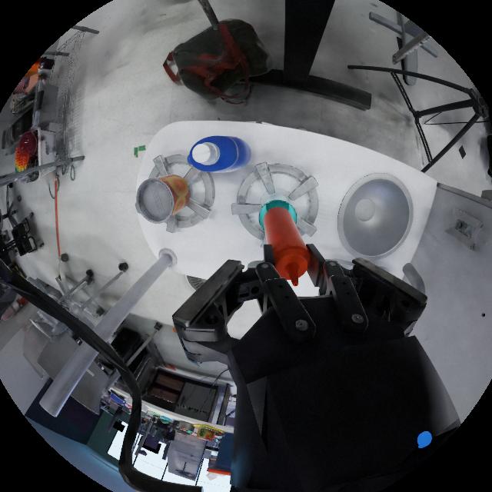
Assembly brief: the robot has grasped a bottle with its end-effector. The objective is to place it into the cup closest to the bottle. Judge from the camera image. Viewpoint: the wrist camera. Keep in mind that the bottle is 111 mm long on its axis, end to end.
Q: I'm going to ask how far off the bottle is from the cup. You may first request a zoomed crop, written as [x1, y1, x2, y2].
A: [230, 170, 350, 290]
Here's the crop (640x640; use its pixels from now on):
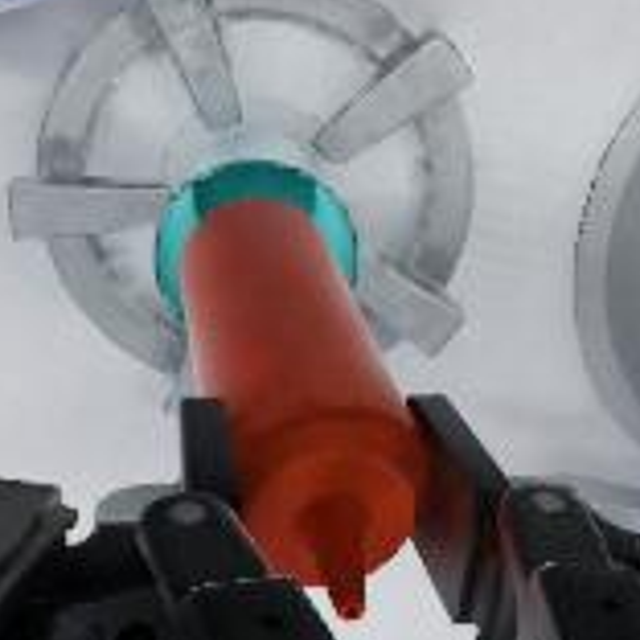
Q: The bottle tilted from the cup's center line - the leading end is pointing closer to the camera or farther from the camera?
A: closer
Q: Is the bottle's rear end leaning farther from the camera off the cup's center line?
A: yes
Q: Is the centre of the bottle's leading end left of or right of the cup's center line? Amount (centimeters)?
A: left, 0.02 cm
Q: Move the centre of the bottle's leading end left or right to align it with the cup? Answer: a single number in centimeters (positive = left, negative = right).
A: -0.02
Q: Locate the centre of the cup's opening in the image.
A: (256, 261)
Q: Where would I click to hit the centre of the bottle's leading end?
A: (255, 268)
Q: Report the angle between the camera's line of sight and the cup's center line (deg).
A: 17°
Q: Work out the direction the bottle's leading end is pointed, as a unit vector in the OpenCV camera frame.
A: [0.01, -0.53, 0.85]
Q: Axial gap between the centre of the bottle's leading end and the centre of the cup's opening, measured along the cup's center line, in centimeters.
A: Hard to tell at this size: roughly 0.00 to 2.20 cm. A closer look would help.
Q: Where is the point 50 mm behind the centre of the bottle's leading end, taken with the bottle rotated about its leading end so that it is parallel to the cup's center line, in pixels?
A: (256, 353)
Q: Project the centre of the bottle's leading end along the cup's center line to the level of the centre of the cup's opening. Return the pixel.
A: (255, 262)
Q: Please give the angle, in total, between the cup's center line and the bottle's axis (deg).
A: 10°
